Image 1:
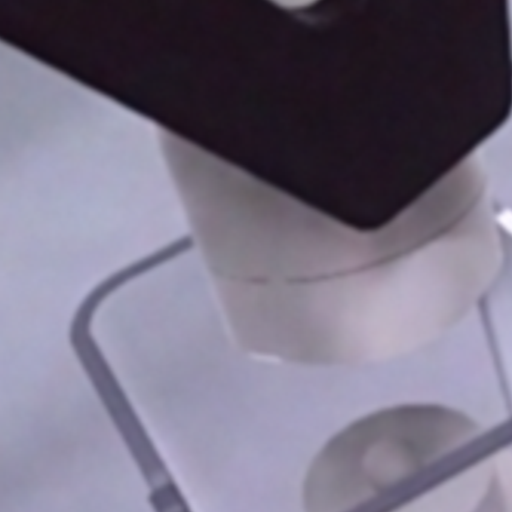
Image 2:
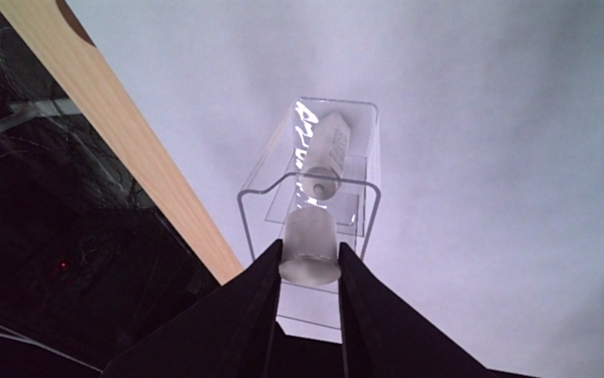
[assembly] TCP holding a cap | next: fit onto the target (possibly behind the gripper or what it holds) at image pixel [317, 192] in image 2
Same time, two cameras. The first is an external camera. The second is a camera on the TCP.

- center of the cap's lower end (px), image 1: (364, 289)
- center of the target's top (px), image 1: (386, 448)
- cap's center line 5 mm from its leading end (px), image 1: (348, 236)
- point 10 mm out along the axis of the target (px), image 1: (357, 372)
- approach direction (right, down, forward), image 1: [0.23, 0.63, 0.74]
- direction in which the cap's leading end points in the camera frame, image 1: [0.22, 0.76, 0.61]
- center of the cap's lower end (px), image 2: (311, 221)
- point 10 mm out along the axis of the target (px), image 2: (313, 205)
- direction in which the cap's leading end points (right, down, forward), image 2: [0.06, -0.74, 0.67]
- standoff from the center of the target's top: 18 mm
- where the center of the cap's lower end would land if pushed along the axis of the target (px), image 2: (317, 196)
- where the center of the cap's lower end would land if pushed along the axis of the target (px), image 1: (415, 431)
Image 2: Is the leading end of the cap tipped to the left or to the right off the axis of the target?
left
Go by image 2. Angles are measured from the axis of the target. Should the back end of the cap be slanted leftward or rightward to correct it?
It should be slanted leftward.
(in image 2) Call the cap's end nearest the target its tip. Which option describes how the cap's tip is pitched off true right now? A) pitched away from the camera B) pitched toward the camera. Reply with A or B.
B
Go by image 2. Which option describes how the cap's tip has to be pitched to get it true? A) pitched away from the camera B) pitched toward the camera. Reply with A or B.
A
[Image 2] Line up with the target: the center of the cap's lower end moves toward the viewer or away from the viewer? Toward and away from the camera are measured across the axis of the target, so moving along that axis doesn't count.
toward
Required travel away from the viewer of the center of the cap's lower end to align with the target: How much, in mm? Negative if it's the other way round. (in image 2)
-3
